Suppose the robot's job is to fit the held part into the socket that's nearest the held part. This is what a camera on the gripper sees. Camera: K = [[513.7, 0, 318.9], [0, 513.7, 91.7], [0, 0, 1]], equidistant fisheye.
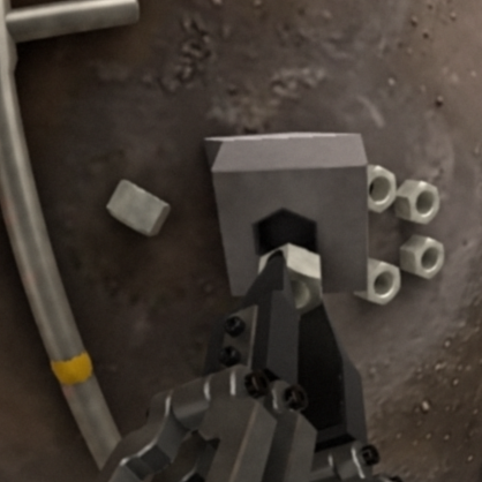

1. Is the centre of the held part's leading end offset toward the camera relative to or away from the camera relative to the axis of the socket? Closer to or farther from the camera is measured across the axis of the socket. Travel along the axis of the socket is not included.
Away

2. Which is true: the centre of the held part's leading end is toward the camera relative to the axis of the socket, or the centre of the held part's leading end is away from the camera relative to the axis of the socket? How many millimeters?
Away, 8.0 mm

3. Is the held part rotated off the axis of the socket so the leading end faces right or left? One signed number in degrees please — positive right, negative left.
0

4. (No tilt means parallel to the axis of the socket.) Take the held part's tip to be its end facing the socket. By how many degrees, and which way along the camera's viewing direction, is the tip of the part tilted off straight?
3° toward the camera

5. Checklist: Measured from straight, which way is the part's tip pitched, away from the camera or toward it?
The tip is pitched 3° toward the camera.

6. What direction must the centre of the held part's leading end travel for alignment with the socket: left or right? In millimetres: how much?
Left, 2.6 mm

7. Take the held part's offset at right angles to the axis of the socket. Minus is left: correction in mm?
-2.6 mm

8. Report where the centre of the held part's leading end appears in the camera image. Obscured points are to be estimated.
(291, 267)

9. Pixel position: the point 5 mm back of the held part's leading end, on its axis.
(290, 276)

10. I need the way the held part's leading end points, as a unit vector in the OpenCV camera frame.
[-0.01, -0.35, 0.94]

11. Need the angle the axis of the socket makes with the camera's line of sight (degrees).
34°

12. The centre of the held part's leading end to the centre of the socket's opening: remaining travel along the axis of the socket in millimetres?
5.5 mm

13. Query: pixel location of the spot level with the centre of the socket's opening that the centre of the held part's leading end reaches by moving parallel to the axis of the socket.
(291, 257)
